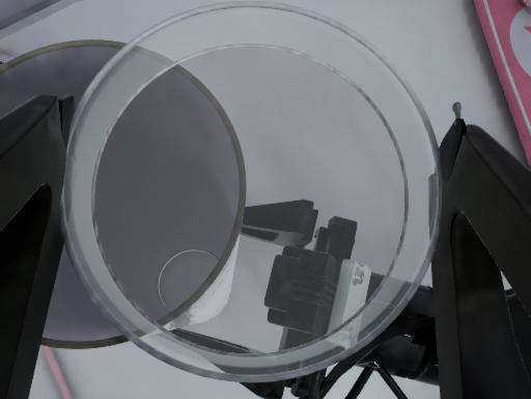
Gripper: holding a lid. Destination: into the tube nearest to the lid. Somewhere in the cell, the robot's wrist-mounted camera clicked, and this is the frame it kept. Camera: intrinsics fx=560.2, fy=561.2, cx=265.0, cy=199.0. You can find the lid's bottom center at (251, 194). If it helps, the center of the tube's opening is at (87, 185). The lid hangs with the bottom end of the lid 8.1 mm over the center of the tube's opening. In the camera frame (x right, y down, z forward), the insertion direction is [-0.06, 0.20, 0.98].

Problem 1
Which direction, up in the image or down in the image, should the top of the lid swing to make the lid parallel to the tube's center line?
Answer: Up

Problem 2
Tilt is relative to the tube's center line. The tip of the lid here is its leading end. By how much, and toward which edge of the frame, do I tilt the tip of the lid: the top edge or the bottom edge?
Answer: 2° toward the bottom edge

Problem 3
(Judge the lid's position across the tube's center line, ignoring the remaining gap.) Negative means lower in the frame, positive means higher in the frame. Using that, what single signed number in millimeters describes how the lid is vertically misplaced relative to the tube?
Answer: -3.1 mm
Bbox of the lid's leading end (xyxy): [92, 44, 408, 357]
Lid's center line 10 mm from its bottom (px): (253, 184)
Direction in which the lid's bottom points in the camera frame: [-0.05, 0.16, 0.99]
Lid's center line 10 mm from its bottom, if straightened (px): (254, 181)
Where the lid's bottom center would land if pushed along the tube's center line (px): (250, 202)
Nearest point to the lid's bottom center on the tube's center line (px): (77, 175)
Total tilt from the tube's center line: 3°
